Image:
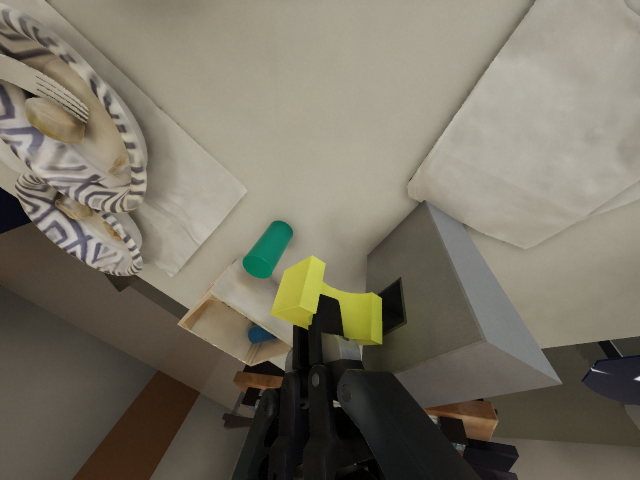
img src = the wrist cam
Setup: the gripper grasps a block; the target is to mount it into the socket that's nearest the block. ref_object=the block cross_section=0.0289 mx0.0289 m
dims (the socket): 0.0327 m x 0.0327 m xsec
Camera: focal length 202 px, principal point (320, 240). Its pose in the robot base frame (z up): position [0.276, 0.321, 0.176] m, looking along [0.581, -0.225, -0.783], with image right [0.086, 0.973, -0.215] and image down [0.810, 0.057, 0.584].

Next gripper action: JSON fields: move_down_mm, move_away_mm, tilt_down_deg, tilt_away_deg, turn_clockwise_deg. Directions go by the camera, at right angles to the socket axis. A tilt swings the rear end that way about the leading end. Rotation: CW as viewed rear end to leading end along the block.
{"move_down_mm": -14.0, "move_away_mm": 1.6, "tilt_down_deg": 0, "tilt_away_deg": 18, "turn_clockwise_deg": -11}
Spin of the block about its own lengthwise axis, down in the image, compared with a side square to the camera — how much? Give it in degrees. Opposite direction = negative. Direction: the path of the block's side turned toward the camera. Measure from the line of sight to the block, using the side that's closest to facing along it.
-26.0
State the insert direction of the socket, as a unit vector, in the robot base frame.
[0.55, 0.84, 0.00]
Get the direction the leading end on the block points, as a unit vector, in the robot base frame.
[0.72, 0.67, -0.19]
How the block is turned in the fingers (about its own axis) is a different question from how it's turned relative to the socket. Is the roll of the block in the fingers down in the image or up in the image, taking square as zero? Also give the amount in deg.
10.6° down
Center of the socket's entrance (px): (385, 309)
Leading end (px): (364, 322)
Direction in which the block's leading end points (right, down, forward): [0.76, 0.51, 0.42]
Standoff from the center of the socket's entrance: 11.4 mm
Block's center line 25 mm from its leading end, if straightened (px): (332, 305)
